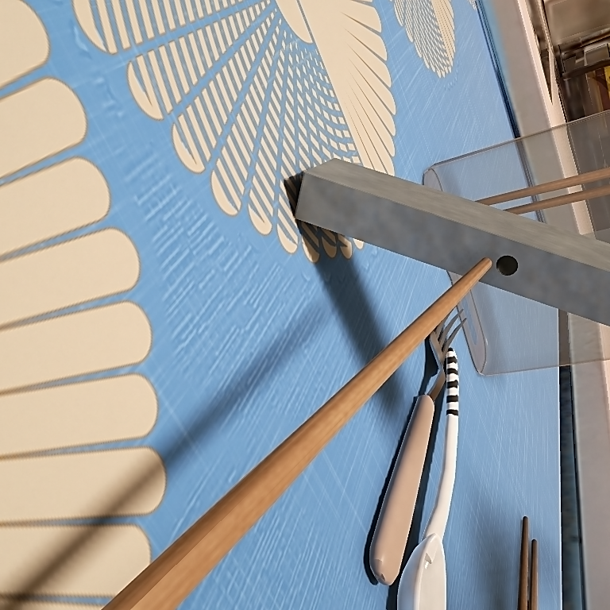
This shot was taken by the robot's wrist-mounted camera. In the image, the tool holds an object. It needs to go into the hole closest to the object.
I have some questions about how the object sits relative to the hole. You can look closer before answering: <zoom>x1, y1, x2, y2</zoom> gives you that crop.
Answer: <zoom>420, 200, 530, 310</zoom>
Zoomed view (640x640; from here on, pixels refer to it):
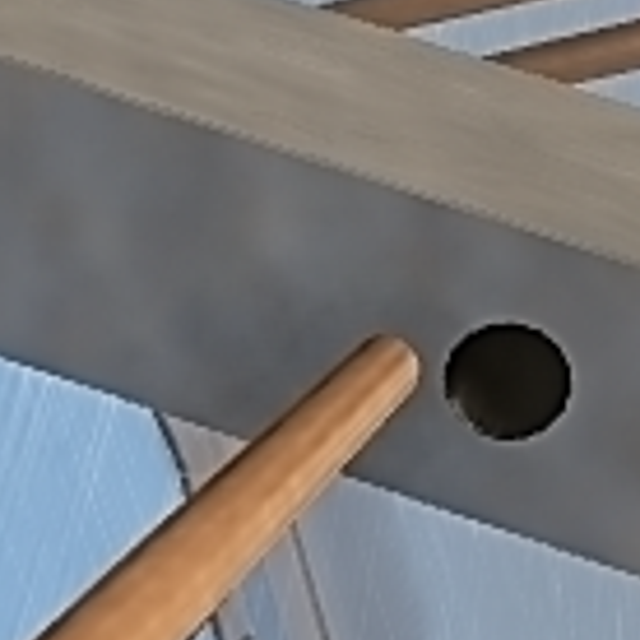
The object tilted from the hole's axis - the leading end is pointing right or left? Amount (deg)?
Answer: Right, 9.3°
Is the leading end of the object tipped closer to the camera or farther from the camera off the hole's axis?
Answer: Closer
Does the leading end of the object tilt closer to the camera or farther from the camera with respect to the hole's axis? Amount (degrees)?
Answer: Closer, 6.5°
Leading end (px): (391, 361)
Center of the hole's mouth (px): (506, 381)
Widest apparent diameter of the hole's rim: 129 px
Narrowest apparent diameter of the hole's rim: 117 px
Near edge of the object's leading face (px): (402, 331)
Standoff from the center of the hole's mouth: 4.2 mm
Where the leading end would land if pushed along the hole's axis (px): (401, 339)
